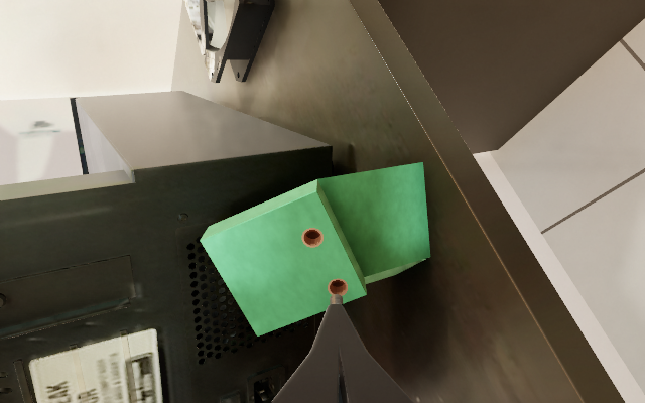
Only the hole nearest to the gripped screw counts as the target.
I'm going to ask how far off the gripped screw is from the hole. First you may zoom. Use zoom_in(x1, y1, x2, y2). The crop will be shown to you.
zoom_in(290, 230, 400, 340)
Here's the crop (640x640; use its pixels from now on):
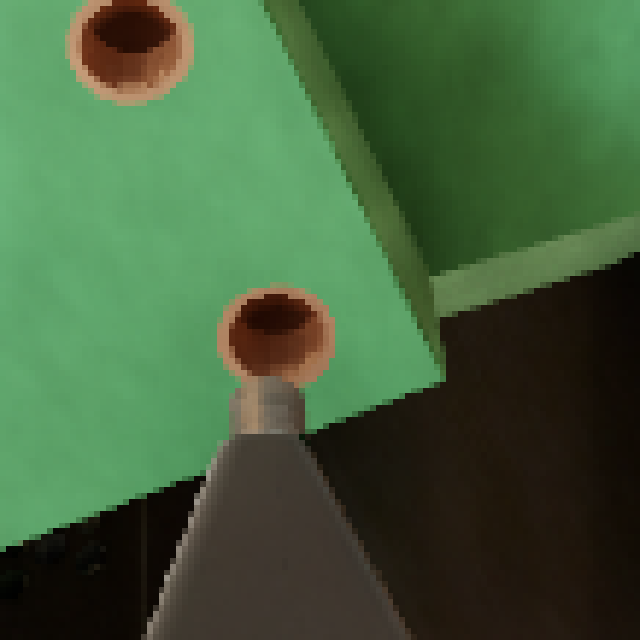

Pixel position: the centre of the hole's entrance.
[277, 337]

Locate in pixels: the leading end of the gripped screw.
[267, 398]

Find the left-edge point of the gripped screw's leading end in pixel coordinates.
[228, 400]

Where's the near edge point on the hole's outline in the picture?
[275, 294]

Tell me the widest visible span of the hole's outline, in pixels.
98 px

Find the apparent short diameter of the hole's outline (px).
85 px

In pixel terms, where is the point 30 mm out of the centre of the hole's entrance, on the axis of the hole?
[289, 620]

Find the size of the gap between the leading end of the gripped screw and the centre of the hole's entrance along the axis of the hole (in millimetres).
10.8 mm

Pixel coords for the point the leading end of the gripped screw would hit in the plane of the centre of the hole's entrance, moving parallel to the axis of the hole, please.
[264, 309]

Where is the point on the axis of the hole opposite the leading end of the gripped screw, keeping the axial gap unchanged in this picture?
[281, 428]

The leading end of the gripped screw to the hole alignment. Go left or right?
right

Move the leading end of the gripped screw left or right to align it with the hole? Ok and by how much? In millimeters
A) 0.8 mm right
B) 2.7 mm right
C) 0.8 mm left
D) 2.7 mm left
A

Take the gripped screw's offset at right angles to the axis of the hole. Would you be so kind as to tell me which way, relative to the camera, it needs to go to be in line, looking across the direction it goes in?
Away from the camera

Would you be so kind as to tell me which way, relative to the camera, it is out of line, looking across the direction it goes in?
Toward the camera

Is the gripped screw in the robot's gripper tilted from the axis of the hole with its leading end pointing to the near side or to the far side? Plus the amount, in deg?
Can't tell exactly from this view: somewhere between 41 degrees to the near side and 5 degrees to the near side. A closer look or another angle would help.
